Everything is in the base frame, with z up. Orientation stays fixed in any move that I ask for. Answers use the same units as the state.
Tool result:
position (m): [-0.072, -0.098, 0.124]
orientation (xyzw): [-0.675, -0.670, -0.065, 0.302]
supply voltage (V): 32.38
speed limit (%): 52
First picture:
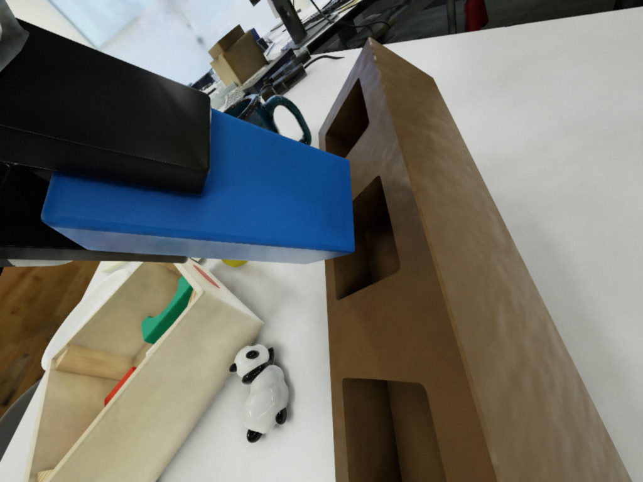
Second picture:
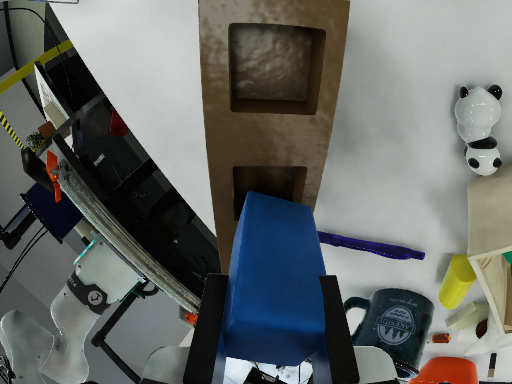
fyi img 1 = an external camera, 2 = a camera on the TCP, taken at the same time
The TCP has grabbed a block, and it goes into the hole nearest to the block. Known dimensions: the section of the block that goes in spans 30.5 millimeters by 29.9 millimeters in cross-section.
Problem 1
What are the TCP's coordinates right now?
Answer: [-0.072, -0.098, 0.124]

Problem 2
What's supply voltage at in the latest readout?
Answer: 32.38 V
